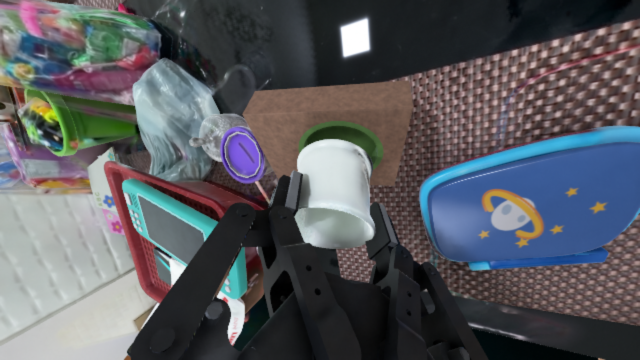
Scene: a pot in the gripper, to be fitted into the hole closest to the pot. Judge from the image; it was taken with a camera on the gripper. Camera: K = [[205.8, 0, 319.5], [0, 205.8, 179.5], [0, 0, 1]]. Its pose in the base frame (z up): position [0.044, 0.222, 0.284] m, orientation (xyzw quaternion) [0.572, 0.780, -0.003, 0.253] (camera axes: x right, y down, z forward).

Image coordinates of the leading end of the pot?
[334, 166]
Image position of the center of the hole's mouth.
[339, 154]
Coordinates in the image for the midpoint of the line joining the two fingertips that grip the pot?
[334, 198]
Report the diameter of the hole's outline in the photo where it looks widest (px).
74 px
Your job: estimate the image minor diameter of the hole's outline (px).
49 px
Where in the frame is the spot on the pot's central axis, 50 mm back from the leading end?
[327, 217]
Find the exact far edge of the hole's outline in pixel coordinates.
[336, 175]
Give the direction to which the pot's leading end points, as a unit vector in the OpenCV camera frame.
[0.14, -0.78, 0.61]
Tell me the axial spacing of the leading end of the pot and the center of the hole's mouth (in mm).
15.1 mm
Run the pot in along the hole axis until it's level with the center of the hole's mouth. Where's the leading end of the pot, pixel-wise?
[336, 153]
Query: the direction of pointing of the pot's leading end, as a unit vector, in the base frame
[-0.49, -0.32, -0.81]
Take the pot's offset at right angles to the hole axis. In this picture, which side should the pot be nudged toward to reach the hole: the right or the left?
It should be nudged toward the right.
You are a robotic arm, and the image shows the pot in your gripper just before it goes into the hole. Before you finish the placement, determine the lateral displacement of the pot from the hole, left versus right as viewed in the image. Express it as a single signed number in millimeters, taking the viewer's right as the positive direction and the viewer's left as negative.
-3.3 mm
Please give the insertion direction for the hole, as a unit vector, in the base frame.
[-0.55, -0.32, -0.78]
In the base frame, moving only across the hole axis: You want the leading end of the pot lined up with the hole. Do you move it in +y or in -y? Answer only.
+y
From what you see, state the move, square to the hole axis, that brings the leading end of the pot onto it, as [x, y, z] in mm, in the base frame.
[-0.1, 3.1, -1.2]
